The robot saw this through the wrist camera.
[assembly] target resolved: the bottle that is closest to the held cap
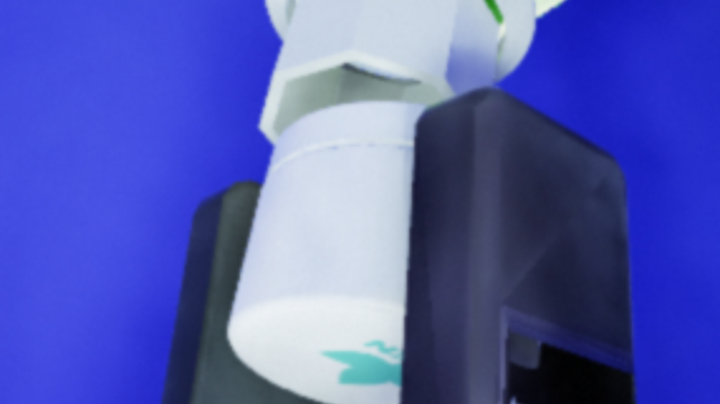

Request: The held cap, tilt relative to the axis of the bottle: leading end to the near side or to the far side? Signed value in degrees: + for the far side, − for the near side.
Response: -7
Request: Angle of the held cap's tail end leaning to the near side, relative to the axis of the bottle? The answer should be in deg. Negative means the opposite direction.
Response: -7
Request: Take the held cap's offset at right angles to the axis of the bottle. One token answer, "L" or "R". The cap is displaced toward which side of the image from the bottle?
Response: R
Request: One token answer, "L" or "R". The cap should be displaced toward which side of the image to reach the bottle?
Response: L
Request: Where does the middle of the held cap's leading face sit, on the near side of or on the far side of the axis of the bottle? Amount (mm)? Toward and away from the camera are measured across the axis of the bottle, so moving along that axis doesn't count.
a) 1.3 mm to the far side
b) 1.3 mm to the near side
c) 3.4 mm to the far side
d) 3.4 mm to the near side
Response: a
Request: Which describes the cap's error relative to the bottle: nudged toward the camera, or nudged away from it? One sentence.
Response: It's nudged away from the camera.
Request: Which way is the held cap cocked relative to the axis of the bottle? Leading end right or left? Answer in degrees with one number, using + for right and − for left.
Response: -1
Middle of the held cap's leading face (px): [413, 181]
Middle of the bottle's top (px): [369, 132]
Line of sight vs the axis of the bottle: 51°
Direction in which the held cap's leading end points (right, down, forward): [0.17, -0.82, 0.54]
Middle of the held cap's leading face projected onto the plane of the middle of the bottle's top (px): [418, 151]
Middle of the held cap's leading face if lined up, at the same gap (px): [362, 162]
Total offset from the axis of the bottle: 5.8 mm
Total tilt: 7°
